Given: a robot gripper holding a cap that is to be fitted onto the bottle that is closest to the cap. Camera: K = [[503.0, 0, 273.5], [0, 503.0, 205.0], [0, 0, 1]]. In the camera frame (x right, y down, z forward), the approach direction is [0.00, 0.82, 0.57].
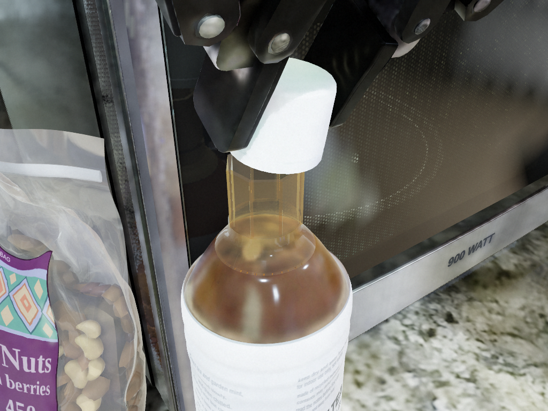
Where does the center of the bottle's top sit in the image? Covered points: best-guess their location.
(265, 161)
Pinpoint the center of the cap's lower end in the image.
(274, 148)
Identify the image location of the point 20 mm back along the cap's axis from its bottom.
(284, 87)
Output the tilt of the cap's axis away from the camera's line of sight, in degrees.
62 degrees
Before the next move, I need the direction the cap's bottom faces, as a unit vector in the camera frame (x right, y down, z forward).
[-0.13, 0.81, 0.57]
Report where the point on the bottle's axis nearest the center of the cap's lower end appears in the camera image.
(264, 150)
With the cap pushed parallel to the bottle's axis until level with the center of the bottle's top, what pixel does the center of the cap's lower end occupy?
(274, 158)
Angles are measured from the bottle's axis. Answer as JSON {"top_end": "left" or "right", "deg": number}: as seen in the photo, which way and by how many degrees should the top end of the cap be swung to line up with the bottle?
{"top_end": "left", "deg": 8}
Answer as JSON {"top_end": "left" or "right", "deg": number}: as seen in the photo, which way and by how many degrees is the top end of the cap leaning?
{"top_end": "right", "deg": 8}
